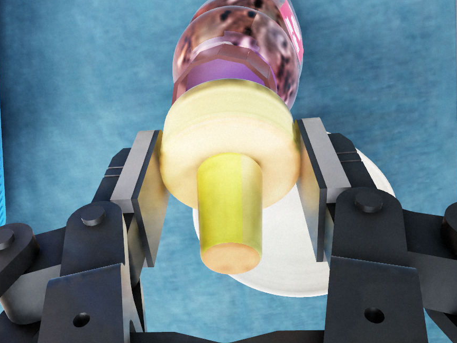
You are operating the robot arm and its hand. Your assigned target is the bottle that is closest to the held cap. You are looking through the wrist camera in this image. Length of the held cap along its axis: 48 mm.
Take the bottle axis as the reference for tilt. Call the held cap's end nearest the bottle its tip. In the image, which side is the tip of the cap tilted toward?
Left
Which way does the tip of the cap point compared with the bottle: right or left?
Left
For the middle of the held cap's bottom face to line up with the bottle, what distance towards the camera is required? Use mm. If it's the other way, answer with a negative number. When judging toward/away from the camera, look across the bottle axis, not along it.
3.5
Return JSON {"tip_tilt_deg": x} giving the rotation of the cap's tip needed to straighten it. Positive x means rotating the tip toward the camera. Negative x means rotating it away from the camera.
{"tip_tilt_deg": -12}
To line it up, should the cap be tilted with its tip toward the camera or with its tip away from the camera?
Tilt it 12° with its tip away from the camera.
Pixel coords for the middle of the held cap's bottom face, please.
x=228, y=130
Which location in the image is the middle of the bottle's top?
x=221, y=107
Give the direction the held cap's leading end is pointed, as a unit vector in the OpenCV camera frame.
[0.05, -0.68, 0.73]
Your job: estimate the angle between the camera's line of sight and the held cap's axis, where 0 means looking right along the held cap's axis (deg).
40
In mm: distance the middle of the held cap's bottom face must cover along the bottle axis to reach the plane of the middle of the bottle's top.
8.3 mm
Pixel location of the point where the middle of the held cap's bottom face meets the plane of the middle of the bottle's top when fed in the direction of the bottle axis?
x=231, y=120
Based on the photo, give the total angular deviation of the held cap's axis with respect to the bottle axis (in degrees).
17
